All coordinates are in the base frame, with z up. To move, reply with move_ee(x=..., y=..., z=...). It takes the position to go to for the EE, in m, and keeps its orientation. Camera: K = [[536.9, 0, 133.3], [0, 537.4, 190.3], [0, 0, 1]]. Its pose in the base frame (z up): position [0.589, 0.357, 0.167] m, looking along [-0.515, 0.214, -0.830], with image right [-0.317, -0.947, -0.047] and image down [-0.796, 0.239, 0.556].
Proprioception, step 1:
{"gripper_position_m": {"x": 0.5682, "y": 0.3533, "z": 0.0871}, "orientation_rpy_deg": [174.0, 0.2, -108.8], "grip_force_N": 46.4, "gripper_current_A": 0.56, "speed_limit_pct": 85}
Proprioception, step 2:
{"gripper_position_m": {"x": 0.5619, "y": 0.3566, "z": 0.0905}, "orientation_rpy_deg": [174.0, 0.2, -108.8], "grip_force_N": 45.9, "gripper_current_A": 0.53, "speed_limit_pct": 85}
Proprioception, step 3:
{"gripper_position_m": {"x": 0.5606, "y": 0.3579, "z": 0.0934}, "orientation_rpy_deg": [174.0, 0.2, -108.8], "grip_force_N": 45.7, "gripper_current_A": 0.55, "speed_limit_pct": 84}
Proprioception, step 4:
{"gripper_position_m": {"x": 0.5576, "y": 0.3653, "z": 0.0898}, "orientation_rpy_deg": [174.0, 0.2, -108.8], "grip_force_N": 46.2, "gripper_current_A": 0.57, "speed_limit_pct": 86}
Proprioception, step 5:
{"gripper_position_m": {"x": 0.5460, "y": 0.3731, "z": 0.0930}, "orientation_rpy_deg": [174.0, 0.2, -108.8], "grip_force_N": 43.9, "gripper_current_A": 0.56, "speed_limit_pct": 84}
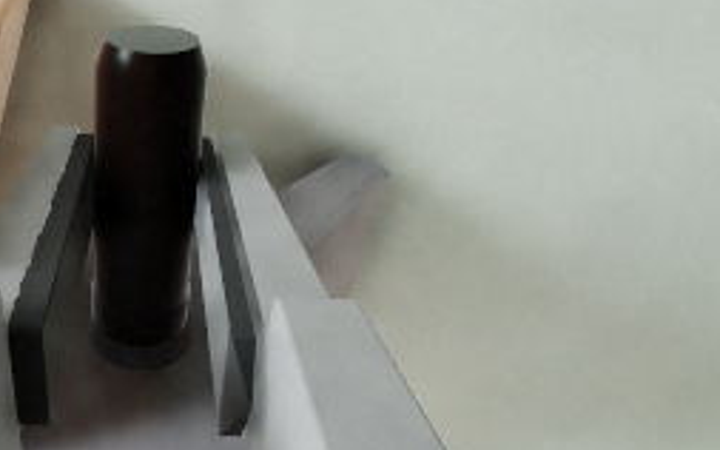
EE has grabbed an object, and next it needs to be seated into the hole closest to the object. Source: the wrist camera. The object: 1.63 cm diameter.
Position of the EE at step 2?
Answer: {"x": 0.5619, "y": 0.3566, "z": 0.0905}

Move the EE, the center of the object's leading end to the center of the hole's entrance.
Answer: move_ee(x=0.5388, y=0.3752, z=0.0898)
